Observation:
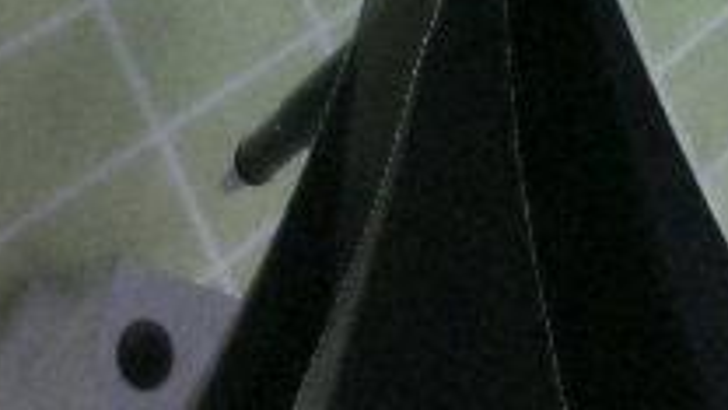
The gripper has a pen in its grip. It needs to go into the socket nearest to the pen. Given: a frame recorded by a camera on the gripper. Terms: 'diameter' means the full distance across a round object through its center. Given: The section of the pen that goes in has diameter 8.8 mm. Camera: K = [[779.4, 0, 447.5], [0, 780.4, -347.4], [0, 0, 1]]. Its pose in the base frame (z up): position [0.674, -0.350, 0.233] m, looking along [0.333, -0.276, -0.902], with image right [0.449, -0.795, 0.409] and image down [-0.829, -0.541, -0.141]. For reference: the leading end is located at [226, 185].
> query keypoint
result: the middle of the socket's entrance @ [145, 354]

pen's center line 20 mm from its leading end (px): [265, 150]
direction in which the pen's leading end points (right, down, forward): [-0.51, 0.68, 0.53]
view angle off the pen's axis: 24 deg
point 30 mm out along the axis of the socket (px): [239, 236]
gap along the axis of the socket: 19.6 mm
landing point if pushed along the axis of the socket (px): [172, 254]
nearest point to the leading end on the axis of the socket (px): [206, 278]
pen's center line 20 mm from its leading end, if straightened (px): [283, 112]
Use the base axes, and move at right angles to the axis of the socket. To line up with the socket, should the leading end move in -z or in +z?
+z
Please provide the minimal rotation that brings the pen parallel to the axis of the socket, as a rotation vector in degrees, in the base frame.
[3, 24, -6]
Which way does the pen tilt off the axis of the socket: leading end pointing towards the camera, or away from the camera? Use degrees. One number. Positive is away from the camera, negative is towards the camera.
+24
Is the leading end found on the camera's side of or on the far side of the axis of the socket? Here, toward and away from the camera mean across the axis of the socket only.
far side
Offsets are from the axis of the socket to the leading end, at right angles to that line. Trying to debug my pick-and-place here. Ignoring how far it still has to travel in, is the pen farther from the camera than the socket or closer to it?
Farther
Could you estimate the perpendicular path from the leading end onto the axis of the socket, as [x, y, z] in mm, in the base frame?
[-8.6, 1.5, 16.0]
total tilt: 24 deg
